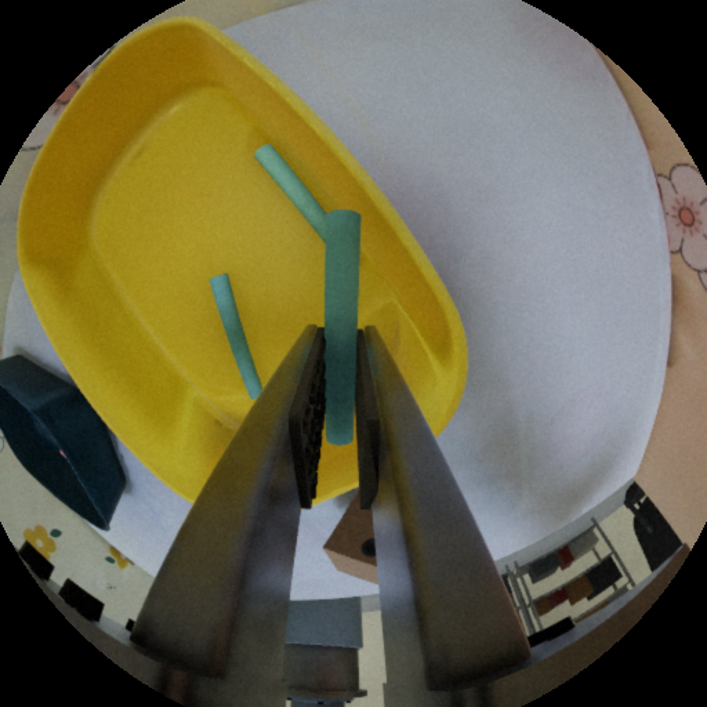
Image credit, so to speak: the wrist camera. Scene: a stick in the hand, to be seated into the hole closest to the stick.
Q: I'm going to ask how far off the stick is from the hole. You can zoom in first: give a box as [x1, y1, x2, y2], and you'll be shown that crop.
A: [210, 310, 490, 590]
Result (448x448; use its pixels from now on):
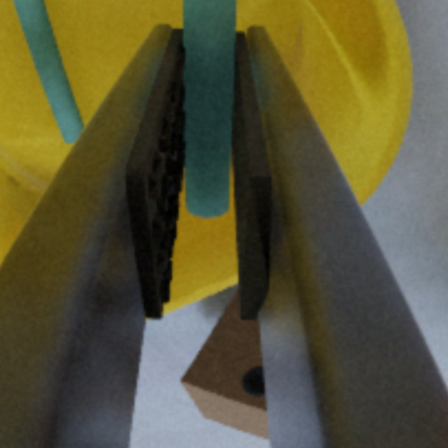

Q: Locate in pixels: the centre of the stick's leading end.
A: (207,208)

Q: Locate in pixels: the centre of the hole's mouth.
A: (259,381)

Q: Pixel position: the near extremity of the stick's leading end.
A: (211,218)

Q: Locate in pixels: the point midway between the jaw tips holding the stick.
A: (209,84)

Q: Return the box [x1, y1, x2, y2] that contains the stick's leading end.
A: [185, 198, 229, 218]

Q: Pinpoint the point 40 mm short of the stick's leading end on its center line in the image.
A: (209,17)

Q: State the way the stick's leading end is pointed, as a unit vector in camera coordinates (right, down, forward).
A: [-0.02, 0.98, 0.18]

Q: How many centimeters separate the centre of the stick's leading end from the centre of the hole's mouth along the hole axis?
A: 9.08 cm

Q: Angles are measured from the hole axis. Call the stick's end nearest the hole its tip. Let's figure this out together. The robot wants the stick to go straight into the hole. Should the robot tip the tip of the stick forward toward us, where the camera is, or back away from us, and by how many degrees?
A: Back away from us, 9 degrees.

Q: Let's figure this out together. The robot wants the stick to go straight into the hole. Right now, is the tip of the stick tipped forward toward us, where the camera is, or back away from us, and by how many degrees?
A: Forward toward us, 9 degrees.

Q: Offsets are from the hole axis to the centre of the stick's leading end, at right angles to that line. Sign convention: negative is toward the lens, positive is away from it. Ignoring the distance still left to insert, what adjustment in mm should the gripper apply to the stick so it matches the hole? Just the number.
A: 5.1

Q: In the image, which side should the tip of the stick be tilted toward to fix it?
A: Right

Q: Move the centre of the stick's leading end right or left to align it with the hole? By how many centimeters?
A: Left, 0.10 cm

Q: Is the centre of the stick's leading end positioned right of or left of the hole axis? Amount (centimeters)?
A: Right, 0.10 cm
